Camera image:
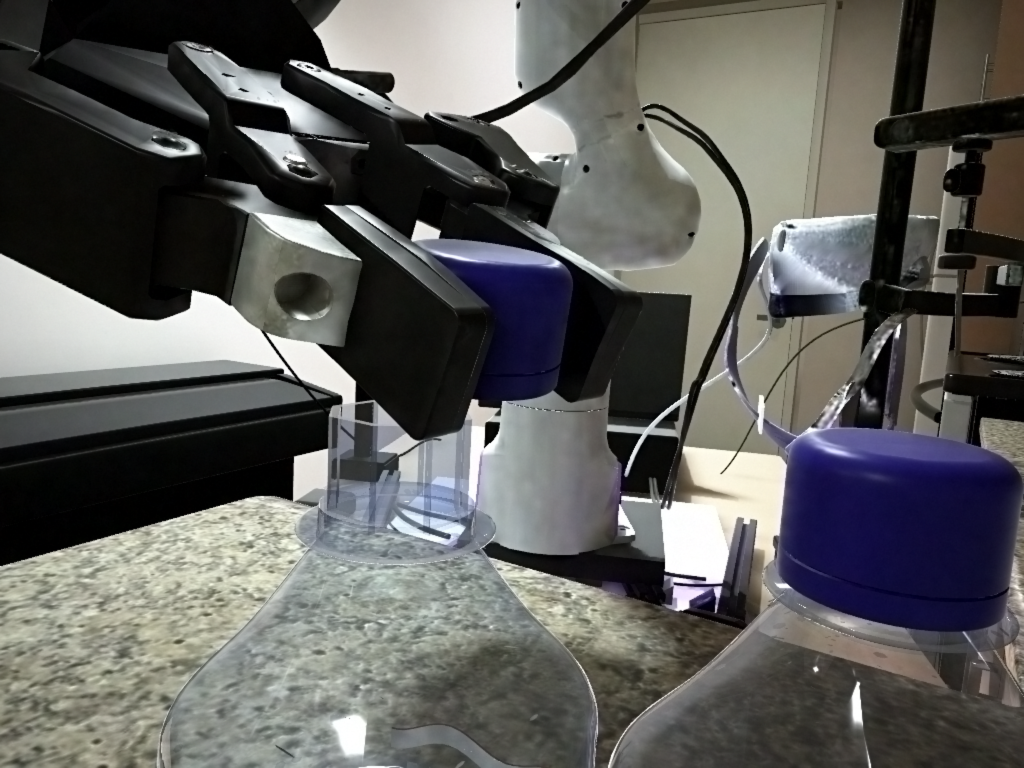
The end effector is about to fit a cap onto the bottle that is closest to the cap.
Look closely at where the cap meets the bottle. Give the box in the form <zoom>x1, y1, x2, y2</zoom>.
<zoom>200, 200, 590, 590</zoom>
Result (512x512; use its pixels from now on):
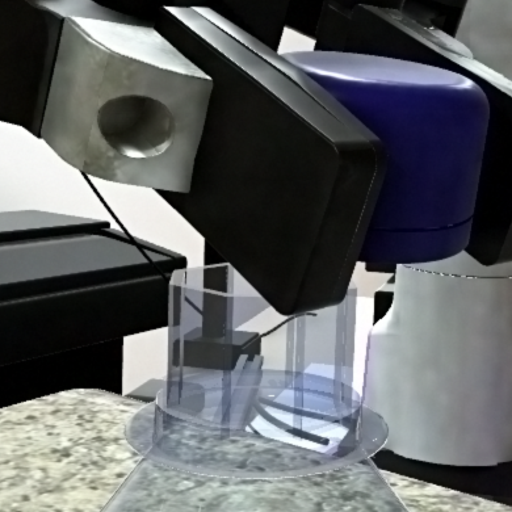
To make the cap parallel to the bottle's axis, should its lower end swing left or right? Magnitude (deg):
right, 4 degrees
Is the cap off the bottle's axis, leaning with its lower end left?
yes
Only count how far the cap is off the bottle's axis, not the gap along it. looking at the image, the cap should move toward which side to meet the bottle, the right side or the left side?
the left side
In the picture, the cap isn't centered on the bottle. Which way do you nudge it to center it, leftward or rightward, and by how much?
Leftward, 11.3 mm
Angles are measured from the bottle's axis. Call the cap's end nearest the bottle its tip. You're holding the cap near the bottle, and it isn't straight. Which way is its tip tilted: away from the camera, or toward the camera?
away
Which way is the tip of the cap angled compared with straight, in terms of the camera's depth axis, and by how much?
Away from the camera, 9°
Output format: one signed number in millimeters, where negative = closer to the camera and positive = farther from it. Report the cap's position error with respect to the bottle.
5.4
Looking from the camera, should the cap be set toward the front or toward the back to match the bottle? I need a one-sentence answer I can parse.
It should be set toward the front.
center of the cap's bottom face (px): [356, 226]
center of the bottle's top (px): [264, 278]
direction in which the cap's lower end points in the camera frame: [-0.14, 0.95, 0.29]
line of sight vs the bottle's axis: 80 degrees
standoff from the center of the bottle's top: 6.3 mm
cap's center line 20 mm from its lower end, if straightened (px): [364, 69]
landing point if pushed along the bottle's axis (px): [354, 274]
